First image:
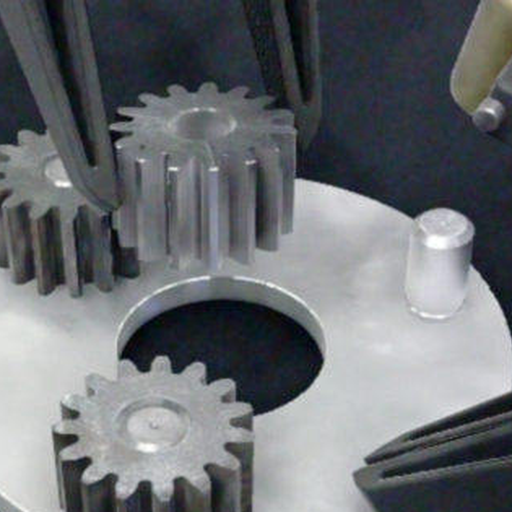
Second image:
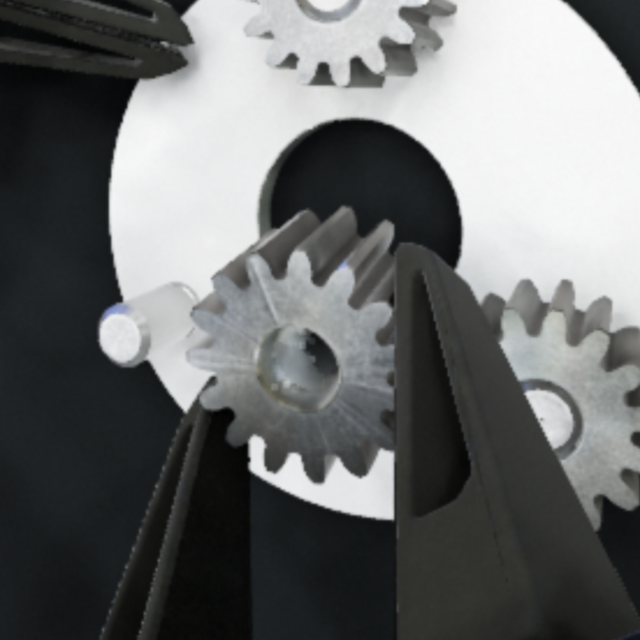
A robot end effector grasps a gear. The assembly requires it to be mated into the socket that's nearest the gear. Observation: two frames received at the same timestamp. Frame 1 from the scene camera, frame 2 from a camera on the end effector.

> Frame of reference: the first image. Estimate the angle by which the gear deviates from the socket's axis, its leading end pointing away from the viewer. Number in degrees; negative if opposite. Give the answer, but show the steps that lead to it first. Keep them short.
If it were straight, the gear would be seen about 51° from end-on
It's seen about 59° from end-on
Its tail end leans 59 - 51 = 8° away from the viewer, so its leading end points toward the viewer
So: -8

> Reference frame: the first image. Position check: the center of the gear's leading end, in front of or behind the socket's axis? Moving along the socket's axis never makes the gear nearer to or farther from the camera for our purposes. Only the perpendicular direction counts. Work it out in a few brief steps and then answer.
The first image: leading end at (202,224), socket at (220,344)
The second image: leading end at (343,308), socket at (354,225)
Let g be the gap along the axis, d the offset away from the first image's camera, and s the offset to the right in the first image
s ≈ -3.9 mm
In the first image it looks 28.3 mm out along the axis: 0.73 g + 0.68 d = 28.3
In the second image it looks 13.6 mm across the axis (down is positive): 0.96 d - 0.27 s = 13.6
Solving: g = 26.6 mm, d = 13.1 mm
So: Behind

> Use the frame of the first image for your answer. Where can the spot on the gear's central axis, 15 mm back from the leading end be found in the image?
(202,167)

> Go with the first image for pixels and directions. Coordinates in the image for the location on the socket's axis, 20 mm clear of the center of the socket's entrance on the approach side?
(220,281)

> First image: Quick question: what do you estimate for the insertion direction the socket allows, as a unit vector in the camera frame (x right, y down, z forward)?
[0.08, 0.71, 0.70]

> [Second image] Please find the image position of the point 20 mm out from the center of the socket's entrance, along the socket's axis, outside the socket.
(323,240)

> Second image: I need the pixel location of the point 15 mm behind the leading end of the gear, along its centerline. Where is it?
(318,340)

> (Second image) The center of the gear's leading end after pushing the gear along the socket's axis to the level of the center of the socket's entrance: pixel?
(381,279)

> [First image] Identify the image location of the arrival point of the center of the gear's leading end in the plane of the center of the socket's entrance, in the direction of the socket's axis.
(204,308)

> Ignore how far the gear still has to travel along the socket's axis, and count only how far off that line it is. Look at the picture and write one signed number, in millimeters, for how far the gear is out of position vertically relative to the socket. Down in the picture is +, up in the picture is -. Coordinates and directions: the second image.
+11.9 mm

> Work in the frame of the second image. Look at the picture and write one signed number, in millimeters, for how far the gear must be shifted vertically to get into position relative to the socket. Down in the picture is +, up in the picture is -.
-11.9 mm
